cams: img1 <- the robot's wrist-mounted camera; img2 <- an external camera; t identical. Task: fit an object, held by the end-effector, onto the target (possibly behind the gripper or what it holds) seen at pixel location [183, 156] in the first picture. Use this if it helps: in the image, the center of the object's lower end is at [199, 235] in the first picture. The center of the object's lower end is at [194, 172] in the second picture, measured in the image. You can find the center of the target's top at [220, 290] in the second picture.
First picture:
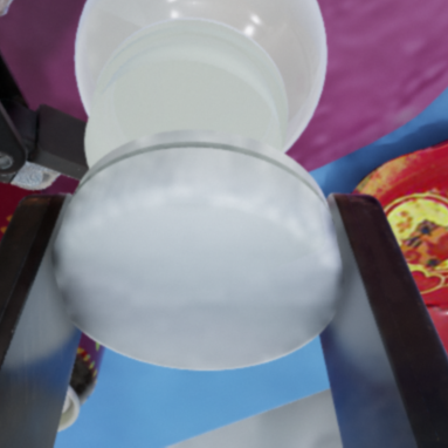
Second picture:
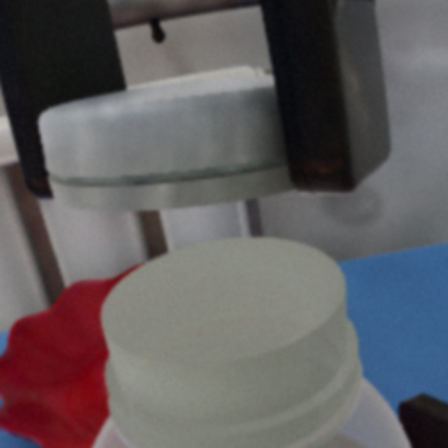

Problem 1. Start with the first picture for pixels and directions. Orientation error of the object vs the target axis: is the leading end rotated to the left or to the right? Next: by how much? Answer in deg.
1° left
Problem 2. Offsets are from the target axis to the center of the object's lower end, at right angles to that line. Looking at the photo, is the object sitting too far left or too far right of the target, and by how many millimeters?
Too far right, 4.2 mm
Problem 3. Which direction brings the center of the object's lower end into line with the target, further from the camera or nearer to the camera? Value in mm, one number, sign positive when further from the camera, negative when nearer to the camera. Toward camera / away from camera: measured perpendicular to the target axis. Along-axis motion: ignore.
-4.2
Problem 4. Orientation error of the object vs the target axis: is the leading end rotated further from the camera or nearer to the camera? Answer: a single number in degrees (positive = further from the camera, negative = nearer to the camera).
-7
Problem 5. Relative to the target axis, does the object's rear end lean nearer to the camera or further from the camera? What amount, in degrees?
7° further
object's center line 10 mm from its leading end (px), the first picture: [195, 290]
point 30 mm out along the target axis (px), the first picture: [162, 280]
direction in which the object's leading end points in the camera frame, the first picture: [0.05, -0.63, 0.78]
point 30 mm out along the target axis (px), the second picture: [178, 79]
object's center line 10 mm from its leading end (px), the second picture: [184, 101]
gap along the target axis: 15.8 mm
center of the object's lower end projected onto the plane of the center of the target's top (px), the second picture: [213, 272]
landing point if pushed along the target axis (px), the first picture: [203, 178]
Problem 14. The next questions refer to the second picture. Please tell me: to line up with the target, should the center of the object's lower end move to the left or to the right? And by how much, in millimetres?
0.5 mm right
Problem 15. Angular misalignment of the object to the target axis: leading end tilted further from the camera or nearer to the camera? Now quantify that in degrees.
6° nearer
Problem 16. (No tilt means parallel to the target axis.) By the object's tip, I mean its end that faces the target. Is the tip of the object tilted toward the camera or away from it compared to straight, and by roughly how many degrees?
Toward the camera, 6°
